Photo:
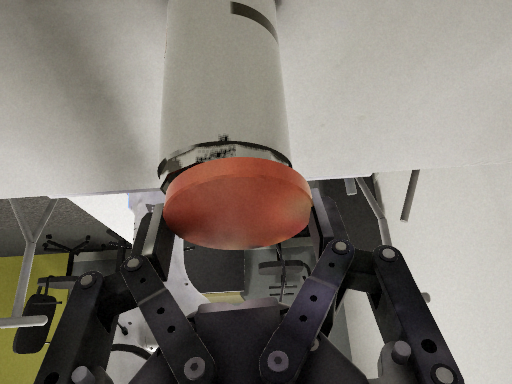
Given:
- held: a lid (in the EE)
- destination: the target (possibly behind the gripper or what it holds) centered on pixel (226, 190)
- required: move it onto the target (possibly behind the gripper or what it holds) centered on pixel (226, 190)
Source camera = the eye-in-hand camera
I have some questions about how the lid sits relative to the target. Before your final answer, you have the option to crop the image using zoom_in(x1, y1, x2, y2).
zoom_in(100, 0, 380, 280)
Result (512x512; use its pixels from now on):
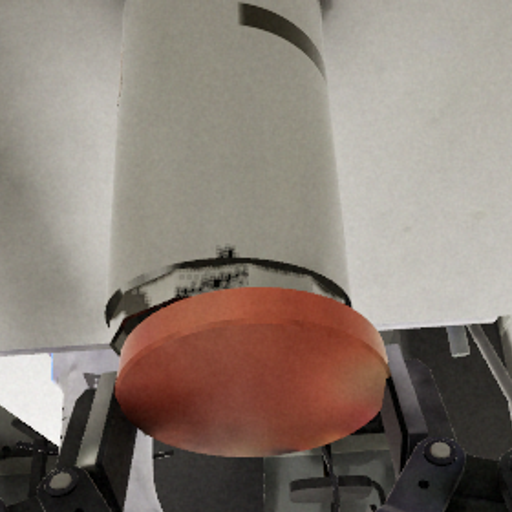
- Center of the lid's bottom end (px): (254, 370)
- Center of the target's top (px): (231, 348)
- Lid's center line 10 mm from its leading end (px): (255, 400)
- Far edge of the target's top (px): (234, 388)
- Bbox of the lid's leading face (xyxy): [120, 286, 385, 429]
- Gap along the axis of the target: 7 mm
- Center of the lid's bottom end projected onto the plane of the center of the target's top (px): (253, 347)

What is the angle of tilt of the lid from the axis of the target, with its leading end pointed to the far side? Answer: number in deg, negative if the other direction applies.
10.3

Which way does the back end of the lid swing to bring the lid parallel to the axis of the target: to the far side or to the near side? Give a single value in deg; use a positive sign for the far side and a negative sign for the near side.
10.3

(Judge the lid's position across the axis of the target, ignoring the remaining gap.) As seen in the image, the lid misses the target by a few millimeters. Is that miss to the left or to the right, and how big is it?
To the right, 6 mm
